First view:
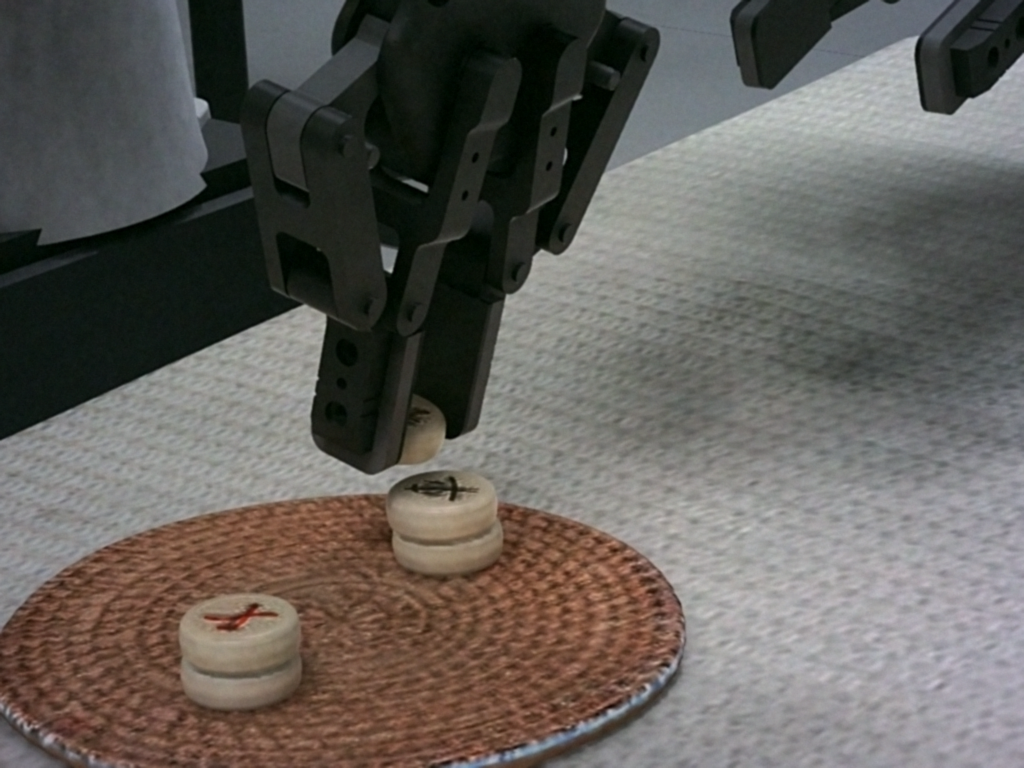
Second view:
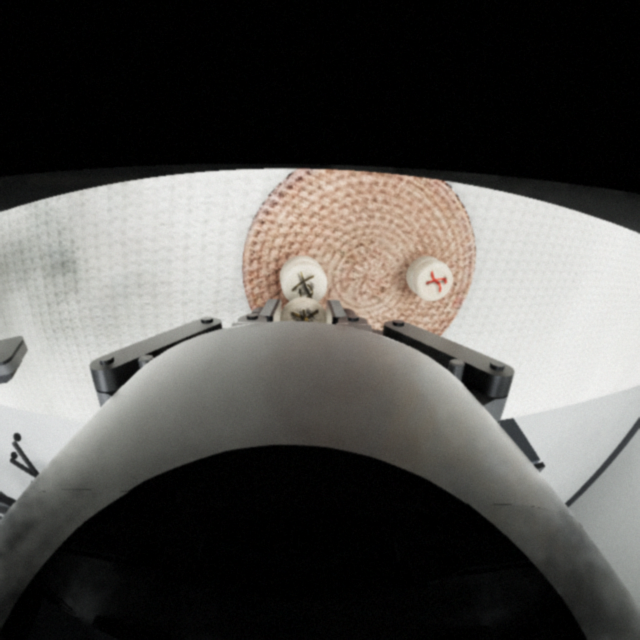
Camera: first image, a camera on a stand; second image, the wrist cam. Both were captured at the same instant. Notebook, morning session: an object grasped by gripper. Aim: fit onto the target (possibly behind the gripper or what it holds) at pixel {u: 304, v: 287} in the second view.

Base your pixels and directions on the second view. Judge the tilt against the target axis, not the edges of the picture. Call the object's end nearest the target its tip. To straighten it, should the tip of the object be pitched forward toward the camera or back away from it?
The tip should be pitched forward toward the camera.
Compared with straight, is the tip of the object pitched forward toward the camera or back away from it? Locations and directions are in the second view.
The tip is pitched back away from the camera.
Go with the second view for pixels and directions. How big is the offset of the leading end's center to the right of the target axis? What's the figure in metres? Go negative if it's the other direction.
-0.003
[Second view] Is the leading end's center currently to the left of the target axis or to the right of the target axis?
left
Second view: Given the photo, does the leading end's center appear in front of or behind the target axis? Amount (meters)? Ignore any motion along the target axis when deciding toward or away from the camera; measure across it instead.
behind, 0.016 m
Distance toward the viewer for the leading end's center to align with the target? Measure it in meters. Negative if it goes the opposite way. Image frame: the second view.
+0.016
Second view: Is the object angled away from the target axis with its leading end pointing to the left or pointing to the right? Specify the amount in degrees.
right, 2°
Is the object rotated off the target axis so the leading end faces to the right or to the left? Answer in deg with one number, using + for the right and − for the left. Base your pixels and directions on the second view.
+2
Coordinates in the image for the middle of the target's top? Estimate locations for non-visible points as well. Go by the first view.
[440, 488]
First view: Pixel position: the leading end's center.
[387, 442]
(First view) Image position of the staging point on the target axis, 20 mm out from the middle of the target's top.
[436, 409]
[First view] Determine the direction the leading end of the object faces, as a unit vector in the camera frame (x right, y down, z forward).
[-0.19, 0.89, 0.42]
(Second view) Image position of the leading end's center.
[303, 319]
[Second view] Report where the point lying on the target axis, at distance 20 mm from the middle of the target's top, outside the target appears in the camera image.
[306, 303]
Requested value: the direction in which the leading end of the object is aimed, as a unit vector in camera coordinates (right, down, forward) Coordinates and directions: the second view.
[-0.04, -0.29, 0.96]
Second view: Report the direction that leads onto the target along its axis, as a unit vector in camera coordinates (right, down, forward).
[-0.10, -0.50, 0.86]
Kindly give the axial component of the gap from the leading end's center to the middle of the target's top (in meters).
0.008 m
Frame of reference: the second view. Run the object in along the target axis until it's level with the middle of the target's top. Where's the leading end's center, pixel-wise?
[302, 311]
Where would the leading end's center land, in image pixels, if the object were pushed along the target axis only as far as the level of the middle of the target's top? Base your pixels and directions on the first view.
[389, 475]
